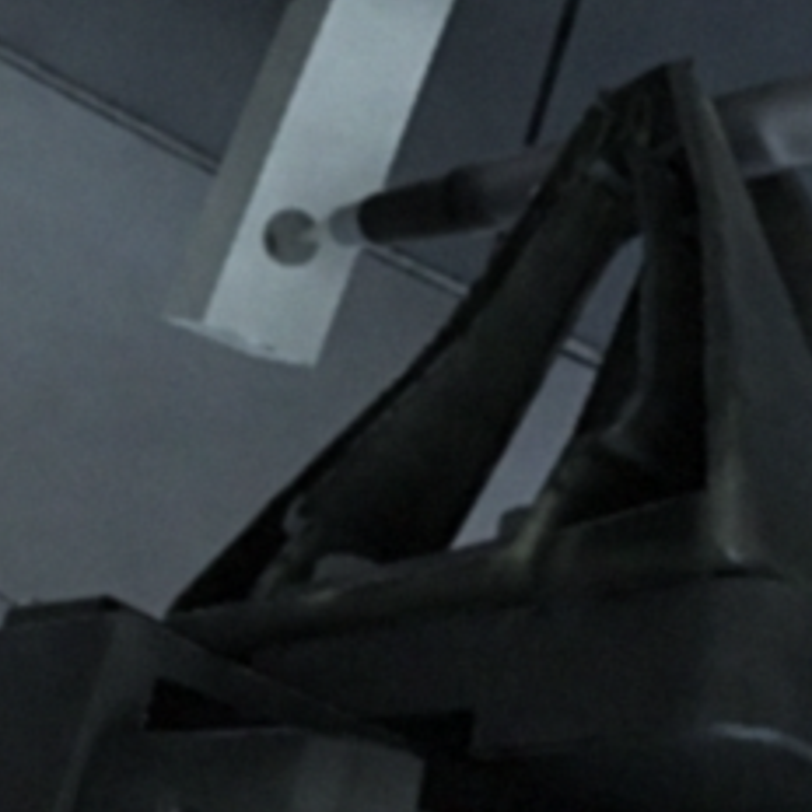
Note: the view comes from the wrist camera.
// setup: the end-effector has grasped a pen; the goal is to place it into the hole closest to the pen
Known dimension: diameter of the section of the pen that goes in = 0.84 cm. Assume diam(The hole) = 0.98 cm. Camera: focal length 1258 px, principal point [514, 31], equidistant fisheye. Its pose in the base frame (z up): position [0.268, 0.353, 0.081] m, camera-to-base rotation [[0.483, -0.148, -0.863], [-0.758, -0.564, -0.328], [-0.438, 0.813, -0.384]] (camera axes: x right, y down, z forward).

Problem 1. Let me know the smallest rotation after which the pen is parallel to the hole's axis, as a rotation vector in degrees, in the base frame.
[1, -12, 12]
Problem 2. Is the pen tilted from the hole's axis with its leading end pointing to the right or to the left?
left
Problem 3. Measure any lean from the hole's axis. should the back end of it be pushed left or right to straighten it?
left
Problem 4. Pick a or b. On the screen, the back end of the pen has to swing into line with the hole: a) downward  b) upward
a
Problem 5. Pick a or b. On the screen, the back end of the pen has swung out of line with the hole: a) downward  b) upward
b
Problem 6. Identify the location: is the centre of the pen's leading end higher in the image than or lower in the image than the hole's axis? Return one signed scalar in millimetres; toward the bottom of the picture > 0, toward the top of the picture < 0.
0.1
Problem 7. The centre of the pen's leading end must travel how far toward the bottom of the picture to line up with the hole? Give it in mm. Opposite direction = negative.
-0.1
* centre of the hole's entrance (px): [291, 237]
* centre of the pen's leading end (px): [298, 237]
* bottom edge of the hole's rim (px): [291, 267]
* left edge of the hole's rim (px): [263, 236]
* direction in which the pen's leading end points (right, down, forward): [-0.65, 0.24, 0.72]
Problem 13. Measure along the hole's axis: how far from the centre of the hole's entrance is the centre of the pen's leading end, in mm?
Hard to tell when looking along the axis: about 0 to 21 mm. A look from the side would help.
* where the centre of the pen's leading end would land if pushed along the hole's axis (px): [294, 238]
